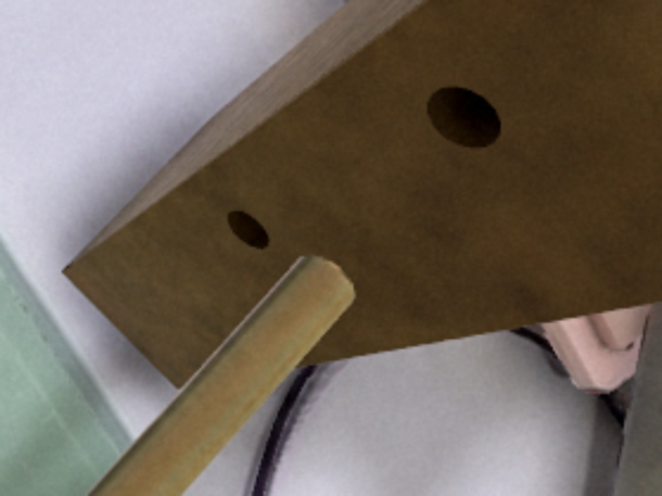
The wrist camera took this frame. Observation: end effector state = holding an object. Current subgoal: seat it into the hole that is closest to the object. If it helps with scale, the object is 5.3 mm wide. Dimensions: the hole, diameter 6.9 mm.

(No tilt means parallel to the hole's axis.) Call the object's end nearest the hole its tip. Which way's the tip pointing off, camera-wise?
Toward the camera.
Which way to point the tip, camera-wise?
Away from the camera.
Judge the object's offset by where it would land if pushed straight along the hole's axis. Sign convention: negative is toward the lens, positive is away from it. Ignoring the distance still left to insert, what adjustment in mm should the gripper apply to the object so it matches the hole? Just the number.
3.7
